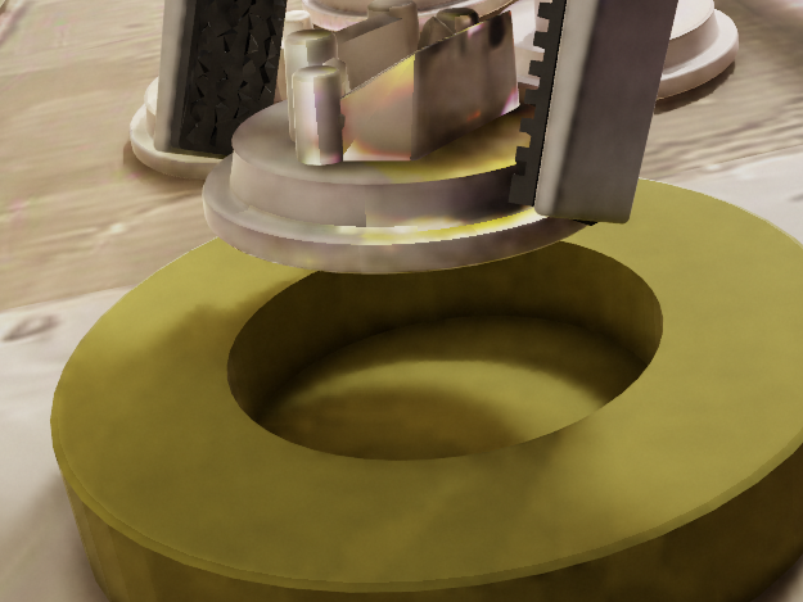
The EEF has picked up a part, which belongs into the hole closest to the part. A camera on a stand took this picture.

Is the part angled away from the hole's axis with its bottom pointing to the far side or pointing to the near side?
Near side
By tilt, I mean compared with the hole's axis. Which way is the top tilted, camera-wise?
Away from the camera.
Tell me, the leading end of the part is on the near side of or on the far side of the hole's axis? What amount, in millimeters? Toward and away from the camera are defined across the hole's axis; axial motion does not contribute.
12.5 mm to the far side
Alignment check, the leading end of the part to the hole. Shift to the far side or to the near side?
Near side
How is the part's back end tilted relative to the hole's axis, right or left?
Right
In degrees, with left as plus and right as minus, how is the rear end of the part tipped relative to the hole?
-4°
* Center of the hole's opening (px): x=442, y=334
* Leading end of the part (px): x=411, y=195
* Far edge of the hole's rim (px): x=428, y=238
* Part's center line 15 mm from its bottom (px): x=404, y=106
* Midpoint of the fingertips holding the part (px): x=379, y=180
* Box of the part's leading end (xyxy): [205, 131, 618, 276]
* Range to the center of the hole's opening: 25.8 cm
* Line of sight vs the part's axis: 70°
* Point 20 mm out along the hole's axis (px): x=426, y=224
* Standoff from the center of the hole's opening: 19.6 mm
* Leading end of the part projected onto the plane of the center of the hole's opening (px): x=426, y=299
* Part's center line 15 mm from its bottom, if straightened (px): x=398, y=110
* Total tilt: 6°
